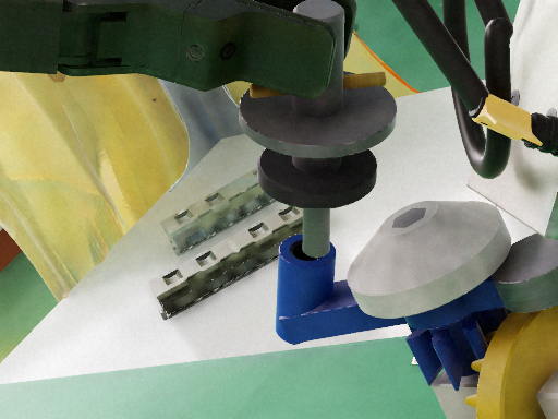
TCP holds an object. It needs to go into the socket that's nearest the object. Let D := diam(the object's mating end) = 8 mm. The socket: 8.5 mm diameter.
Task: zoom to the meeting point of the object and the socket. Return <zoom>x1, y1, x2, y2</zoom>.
<zoom>240, 180, 390, 330</zoom>
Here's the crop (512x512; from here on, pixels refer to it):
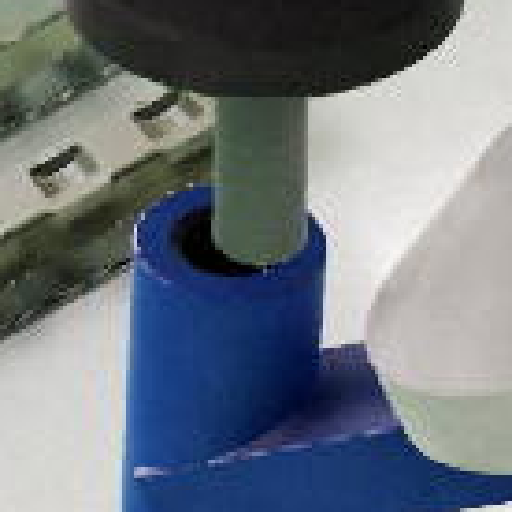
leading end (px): (260, 245)
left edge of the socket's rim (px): (180, 240)
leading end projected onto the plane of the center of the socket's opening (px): (259, 274)
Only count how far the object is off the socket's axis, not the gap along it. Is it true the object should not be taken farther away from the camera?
No
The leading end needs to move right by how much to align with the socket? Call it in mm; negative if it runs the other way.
-2.5
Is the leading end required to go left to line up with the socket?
yes
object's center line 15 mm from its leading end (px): (261, 97)
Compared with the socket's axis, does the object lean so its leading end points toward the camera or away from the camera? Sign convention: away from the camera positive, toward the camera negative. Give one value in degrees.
-2
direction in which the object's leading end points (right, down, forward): [0.00, 0.84, 0.54]
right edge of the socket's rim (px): (281, 243)
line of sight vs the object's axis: 56°
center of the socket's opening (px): (231, 241)
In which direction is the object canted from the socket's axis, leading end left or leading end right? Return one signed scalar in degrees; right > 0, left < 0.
+1
